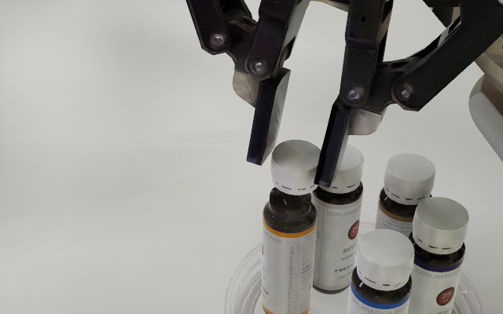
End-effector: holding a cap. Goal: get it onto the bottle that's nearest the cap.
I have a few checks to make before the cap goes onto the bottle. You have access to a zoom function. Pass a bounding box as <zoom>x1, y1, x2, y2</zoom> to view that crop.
<zoom>260, 120, 360, 220</zoom>
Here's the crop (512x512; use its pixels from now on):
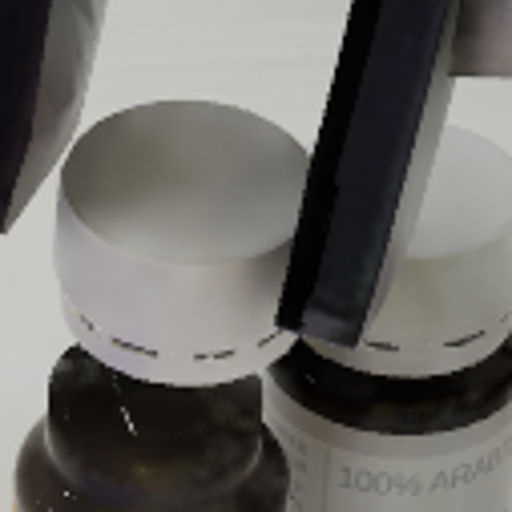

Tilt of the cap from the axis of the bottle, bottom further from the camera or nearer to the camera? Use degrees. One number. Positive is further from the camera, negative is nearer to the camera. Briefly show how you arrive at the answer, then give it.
If it were straight, the cap would be seen about 52° from end-on
It's seen about 48° from end-on
Its top leans 52 - 48 = 4° nearer to the camera, so its bottom points further from the camera
Answer: 4

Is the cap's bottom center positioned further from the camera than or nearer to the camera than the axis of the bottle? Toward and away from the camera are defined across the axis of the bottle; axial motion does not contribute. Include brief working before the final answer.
Bottom at [182, 301], bottle at [155, 388]
Gap along the axis ≈ 8.5 mm
Pushed straight on, it lands at [179, 381]
Its miss has a component of 8.9 px further from the camera
Scale that way ≈ 7.45 px/mm
Offset = 8.9 / 7.45 = 1.2 mm
Answer: further

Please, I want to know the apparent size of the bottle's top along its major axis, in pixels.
214 px

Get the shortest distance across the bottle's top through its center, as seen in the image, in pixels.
135 px

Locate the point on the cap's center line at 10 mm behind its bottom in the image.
[188, 211]

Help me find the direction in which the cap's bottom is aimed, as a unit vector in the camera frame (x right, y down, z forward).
[-0.01, 0.76, 0.65]

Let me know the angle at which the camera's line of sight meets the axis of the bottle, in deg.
51°
